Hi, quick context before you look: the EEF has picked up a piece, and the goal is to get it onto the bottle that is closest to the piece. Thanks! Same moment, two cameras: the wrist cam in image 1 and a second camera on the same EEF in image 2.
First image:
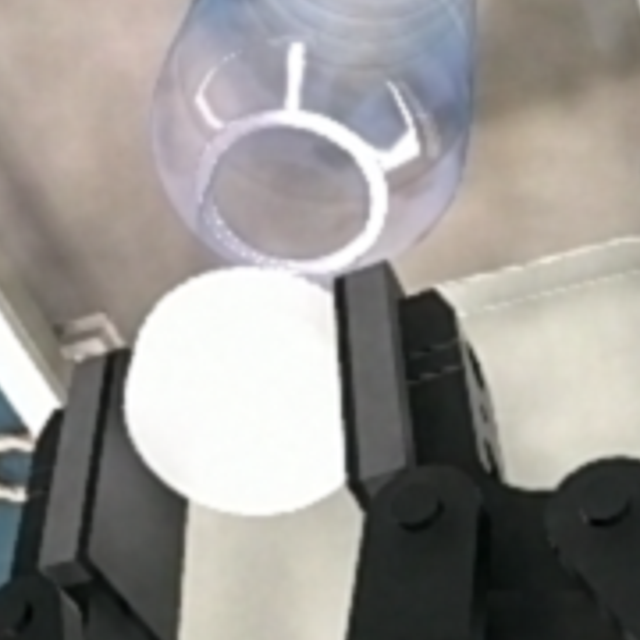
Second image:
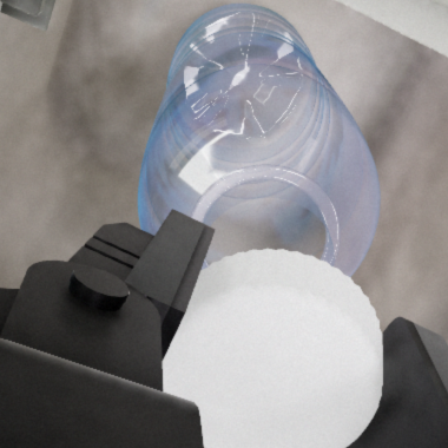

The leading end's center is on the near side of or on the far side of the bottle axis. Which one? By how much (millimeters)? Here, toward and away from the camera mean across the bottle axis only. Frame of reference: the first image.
0.1 mm to the far side
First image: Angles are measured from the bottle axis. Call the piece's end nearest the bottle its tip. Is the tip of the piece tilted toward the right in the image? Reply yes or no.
no
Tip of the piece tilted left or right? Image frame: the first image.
Left
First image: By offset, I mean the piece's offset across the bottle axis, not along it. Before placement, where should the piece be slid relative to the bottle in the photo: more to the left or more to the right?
It should be slid more to the left.
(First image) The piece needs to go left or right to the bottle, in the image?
Left
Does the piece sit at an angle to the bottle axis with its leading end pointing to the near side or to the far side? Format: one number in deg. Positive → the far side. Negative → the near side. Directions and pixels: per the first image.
9
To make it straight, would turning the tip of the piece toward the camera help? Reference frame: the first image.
Yes
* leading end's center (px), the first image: (254, 372)
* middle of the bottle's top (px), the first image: (290, 197)
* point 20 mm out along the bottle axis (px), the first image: (268, 273)
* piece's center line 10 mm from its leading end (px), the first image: (246, 416)
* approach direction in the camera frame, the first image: [0.13, -0.57, 0.81]
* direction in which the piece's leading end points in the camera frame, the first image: [0.05, -0.45, 0.89]
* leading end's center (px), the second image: (274, 343)
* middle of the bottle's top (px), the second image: (264, 241)
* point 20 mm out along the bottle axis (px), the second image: (270, 287)
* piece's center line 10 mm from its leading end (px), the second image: (267, 384)
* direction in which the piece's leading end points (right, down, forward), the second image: [0.12, -0.53, 0.84]
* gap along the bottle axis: 41.0 mm
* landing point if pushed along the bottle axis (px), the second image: (260, 232)
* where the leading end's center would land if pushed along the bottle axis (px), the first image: (301, 202)
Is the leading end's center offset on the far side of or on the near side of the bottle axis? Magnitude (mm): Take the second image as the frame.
1.8 mm to the near side
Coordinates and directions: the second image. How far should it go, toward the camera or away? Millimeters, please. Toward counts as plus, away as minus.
-1.8 mm
